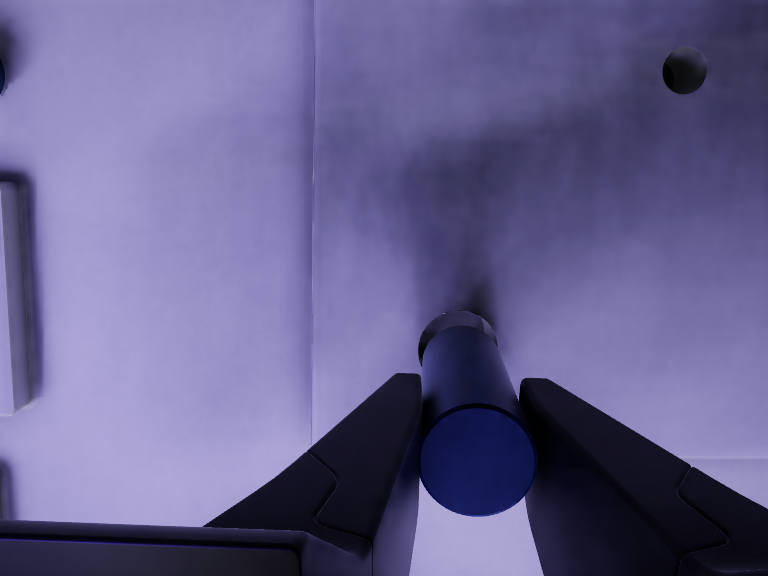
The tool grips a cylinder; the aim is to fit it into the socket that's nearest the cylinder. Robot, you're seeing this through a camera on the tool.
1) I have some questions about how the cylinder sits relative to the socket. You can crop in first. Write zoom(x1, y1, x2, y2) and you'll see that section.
zoom(380, 290, 590, 500)
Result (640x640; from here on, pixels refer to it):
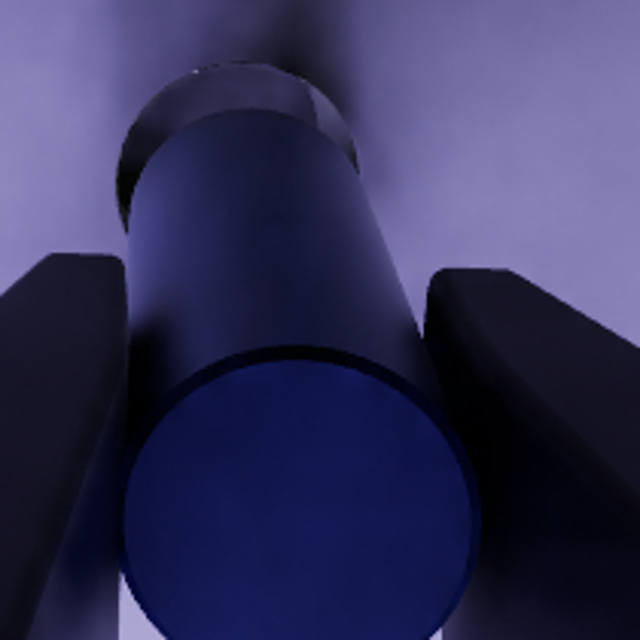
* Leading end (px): (248, 223)
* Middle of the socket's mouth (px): (237, 182)
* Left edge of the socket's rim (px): (116, 184)
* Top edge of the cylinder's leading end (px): (250, 106)
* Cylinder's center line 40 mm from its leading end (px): (285, 444)
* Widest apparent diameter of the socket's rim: 242 px
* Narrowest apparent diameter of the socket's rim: 230 px
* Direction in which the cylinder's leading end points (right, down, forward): [0.07, -0.16, 0.99]
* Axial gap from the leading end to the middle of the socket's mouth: 4.8 mm
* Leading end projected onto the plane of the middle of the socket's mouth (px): (237, 204)
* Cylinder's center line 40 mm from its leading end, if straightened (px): (384, 441)

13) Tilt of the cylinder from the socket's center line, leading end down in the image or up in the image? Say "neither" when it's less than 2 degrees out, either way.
neither

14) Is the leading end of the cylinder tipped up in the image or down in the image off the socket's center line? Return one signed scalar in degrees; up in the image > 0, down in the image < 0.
+0.3

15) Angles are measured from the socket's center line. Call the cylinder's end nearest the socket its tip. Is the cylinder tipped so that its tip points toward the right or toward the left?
Its tip points toward the right.

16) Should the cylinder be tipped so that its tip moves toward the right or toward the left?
Its tip should move toward the left.

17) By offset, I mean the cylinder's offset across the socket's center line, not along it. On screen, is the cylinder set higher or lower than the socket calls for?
lower

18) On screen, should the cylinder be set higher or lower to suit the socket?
higher
